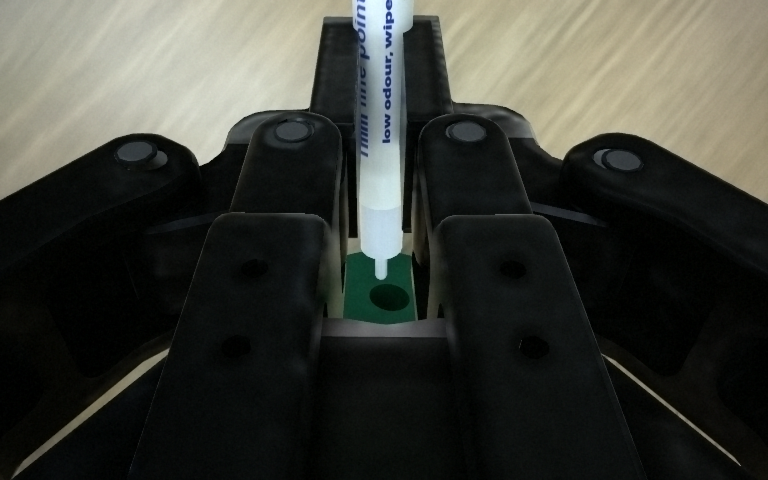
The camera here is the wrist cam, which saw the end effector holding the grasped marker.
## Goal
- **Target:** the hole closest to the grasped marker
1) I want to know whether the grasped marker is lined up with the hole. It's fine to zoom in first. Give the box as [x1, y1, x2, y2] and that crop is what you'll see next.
[280, 160, 460, 340]
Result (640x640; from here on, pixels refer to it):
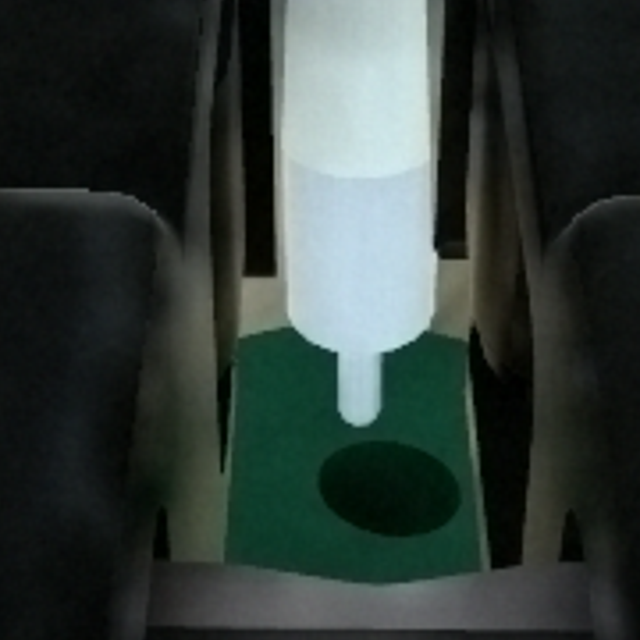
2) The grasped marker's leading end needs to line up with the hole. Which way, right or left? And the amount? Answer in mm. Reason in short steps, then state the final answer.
Leading end at (359, 420), hole at (389, 487)
Gap along the axis ≈ 7.1 mm
Pushed straight in, it lands at (346, 498)
Its miss has a component of 40.8 px left
Scale that way ≈ 14.22 px/mm
Offset = 40.8 / 14.22 = 2.9 mm
Answer: 2.9 mm right
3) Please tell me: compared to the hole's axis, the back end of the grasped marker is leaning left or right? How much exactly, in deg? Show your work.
Leading end at (359, 420)
20 mm back along its center line: (361, 189)
If it were straight, that would be at (401, 176)
The difference has a component of 36.7 px left
At about 15.91 px/mm, that's 36.7 / 15.91 = 2.3 mm
Its back end leans asin(2.3 / 20) = 7° that way, so its leading end points right
Answer: 7° left
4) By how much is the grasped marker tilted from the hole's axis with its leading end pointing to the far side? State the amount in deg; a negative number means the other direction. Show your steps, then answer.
If it were straight, the grasped marker would be seen about 51° from end-on
It's seen about 46° from end-on
Its back end leans 51 - 46 = 5° to the near side, so its leading end points to the far side
Answer: 5
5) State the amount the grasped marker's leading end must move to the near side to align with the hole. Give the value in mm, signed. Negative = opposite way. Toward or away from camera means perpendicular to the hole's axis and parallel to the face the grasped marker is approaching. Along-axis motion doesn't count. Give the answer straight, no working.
-2.0
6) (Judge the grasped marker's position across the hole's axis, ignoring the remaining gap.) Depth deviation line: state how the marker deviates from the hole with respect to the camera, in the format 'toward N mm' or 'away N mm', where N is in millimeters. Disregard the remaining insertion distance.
toward 2.0 mm
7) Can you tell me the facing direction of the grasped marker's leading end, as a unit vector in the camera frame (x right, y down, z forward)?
[-0.01, 0.76, 0.65]
